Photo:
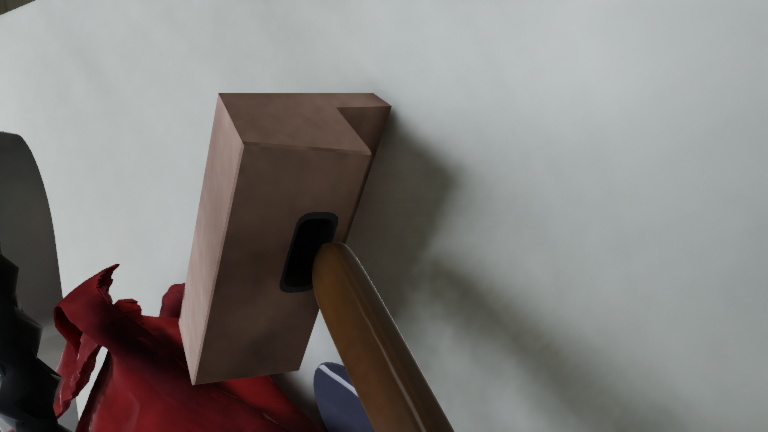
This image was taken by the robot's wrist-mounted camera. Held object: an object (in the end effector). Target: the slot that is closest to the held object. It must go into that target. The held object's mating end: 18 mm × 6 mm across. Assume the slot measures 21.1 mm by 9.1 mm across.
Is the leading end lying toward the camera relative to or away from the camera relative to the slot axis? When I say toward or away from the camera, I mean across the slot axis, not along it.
Away
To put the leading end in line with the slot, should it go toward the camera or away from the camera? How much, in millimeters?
Toward, 1 mm
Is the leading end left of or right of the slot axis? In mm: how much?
Right, 3 mm
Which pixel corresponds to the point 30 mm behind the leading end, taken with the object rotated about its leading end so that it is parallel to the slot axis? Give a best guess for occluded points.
[372, 344]
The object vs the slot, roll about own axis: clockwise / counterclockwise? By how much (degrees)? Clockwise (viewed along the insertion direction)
Counterclockwise, 2°
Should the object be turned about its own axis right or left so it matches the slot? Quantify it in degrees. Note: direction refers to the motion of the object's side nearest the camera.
Right, 2°
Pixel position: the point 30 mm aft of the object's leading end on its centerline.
[370, 351]
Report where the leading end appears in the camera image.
[323, 253]
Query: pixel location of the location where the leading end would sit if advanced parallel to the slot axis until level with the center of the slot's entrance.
[322, 251]
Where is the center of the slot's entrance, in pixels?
[308, 254]
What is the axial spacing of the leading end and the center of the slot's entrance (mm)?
1 mm
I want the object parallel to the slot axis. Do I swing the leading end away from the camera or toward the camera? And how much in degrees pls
Away, 3°
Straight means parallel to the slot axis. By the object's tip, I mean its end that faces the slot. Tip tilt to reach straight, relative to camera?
3° away from the camera.
